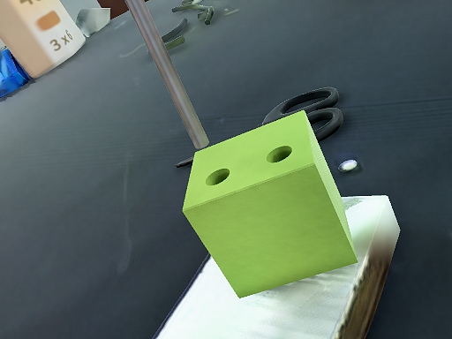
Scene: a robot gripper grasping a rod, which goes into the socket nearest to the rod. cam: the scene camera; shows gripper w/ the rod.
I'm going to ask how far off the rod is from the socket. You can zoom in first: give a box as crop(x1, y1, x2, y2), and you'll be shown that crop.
crop(120, 70, 280, 230)
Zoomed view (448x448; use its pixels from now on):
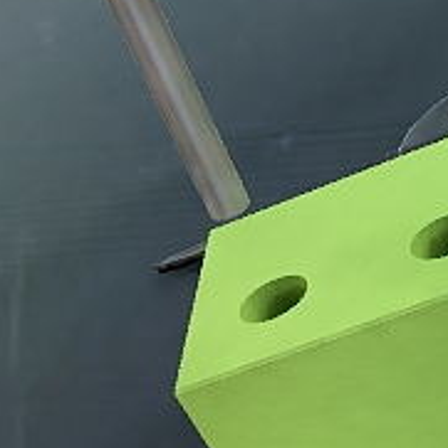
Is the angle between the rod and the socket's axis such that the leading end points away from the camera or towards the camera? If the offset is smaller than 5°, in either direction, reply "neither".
neither
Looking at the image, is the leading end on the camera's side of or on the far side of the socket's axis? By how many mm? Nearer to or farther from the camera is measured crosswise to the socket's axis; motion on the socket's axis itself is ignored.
Far side, 4 mm
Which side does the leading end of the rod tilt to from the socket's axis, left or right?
Left
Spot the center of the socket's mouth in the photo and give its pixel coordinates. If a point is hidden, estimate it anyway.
(273, 298)
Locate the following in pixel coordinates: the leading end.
(230, 209)
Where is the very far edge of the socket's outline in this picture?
(264, 283)
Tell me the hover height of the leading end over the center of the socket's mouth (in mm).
11 mm
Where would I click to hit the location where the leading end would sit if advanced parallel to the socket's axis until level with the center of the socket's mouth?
(272, 282)
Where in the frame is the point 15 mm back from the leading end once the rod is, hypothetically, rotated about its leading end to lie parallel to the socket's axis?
(170, 104)
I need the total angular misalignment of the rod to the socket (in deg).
4°
